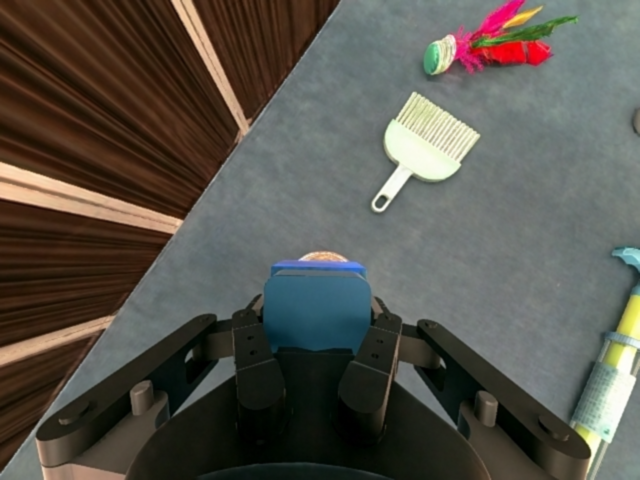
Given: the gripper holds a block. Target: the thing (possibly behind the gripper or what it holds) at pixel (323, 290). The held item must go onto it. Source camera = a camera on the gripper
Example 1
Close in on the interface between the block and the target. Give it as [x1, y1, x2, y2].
[240, 210, 410, 380]
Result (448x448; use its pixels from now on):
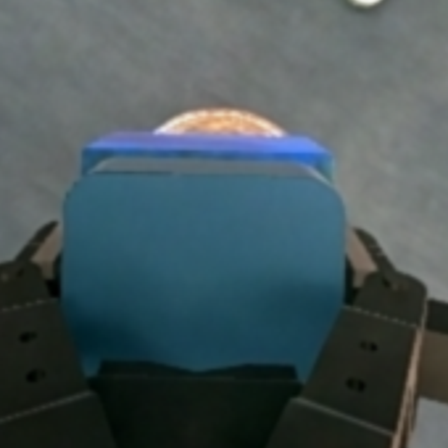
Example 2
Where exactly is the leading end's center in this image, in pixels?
[207, 232]
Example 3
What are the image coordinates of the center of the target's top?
[219, 211]
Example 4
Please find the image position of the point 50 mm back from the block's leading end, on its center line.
[202, 300]
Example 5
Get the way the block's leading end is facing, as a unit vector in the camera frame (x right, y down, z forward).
[0.02, 0.00, 1.00]
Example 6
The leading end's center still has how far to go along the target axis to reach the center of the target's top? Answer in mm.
Unclear from nearly end-on: probably 35 to 57 mm. A look from the side would settle it.
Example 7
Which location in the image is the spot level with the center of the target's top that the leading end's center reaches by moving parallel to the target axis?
[209, 213]
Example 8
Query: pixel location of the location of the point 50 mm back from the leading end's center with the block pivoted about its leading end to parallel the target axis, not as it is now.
[204, 271]
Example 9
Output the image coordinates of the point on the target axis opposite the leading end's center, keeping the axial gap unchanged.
[220, 228]
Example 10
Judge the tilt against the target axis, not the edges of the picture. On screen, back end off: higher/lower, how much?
Lower, 7°
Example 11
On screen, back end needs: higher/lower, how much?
Higher, 7°
